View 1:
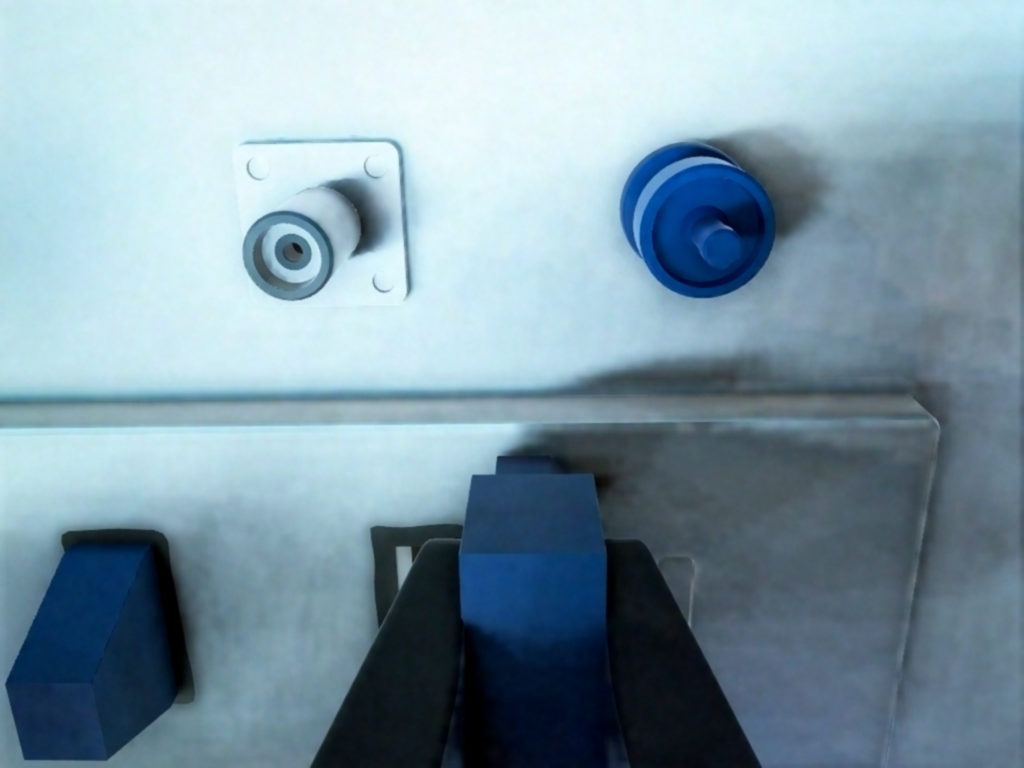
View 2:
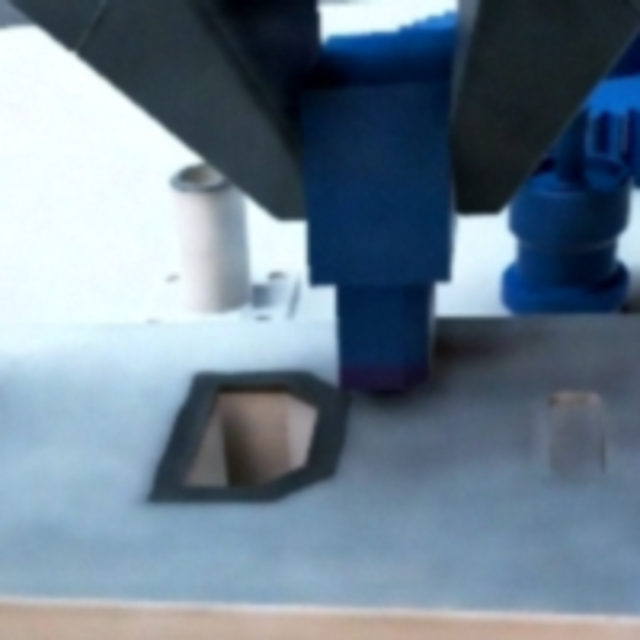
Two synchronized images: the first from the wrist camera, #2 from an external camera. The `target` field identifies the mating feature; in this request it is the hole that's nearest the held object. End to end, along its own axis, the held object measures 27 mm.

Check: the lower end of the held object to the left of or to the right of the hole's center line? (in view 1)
right

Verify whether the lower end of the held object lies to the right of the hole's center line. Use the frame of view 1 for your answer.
yes

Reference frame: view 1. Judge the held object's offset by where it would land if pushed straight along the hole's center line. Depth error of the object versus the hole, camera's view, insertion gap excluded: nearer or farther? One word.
nearer

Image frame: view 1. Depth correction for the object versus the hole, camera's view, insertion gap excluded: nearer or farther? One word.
farther

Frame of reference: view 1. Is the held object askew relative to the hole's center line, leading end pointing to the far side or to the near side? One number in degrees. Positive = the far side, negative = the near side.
4

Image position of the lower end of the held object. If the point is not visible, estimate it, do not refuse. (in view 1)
x=533, y=525

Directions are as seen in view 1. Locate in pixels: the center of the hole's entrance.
x=442, y=615

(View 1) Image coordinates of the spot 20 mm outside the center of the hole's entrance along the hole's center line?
x=424, y=738

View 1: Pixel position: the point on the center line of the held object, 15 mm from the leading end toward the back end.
x=533, y=595

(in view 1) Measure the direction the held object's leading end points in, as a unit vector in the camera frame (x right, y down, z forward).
[0.02, -0.29, 0.96]

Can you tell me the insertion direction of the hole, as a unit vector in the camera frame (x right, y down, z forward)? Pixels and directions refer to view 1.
[0.02, -0.35, 0.94]

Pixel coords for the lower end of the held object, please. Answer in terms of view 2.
x=390, y=353

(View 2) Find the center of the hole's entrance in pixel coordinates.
x=256, y=432

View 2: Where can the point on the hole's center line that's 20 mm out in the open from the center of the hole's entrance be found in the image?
x=239, y=216

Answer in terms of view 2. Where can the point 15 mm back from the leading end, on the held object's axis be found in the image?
x=387, y=194

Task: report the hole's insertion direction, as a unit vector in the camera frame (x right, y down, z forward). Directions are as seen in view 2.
[0.13, 0.82, 0.55]

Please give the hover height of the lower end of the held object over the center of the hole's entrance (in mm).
1.4

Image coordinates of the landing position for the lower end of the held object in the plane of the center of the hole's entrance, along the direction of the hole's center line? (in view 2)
x=390, y=366

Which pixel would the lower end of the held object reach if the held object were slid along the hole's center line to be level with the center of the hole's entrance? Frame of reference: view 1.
x=533, y=519
